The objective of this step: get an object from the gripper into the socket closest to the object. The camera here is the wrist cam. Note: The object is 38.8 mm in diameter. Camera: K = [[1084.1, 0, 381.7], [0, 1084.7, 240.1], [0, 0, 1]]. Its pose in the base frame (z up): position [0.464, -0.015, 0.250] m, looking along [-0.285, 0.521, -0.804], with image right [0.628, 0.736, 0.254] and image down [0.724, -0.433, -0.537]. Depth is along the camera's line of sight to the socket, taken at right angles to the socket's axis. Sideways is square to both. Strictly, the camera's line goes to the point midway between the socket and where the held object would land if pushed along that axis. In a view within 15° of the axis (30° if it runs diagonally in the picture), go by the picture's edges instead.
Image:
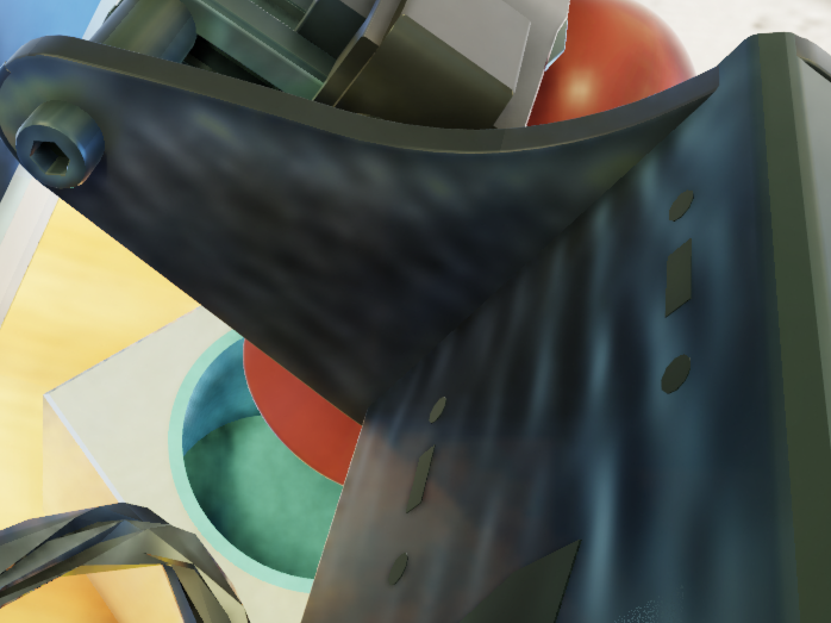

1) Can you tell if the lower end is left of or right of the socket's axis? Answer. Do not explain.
right
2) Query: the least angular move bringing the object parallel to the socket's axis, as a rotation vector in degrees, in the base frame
[21, 2, 0]
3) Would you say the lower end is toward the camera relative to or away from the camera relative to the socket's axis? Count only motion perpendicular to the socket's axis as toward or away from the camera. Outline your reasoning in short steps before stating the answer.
Lower end at (357, 390), socket at (320, 441)
Gap along the axis ≈ 10.0 mm
Pushed straight in, it lands at (342, 416)
Its miss has a component of 32.7 px away from the camera
Scale that way ≈ 5.73 px/mm
Offset = 32.7 / 5.73 = 5.7 mm
Answer: away
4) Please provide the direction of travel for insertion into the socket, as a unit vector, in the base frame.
[0.00, 0.00, -1.00]
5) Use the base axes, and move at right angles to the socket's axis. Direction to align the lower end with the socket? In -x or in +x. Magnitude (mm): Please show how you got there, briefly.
Move right ≈ -1.2 mm, along [0.91, 0.42, 0.00]
Move away from the camera ≈ -5.7 mm, along [-0.42, 0.91, 0.00]
x: -1.2 × 0.91 + -5.7 × -0.42 = 1.3 mm
Answer: +x, 1.3 mm
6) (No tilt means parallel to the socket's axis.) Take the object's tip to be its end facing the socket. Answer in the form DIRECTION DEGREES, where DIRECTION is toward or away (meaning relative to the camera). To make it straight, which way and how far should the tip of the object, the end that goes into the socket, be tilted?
away 20
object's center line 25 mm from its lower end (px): (441, 283)
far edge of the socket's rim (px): (376, 339)
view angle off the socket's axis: 26 deg
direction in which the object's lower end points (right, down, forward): [-0.48, 0.67, 0.56]
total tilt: 21 deg
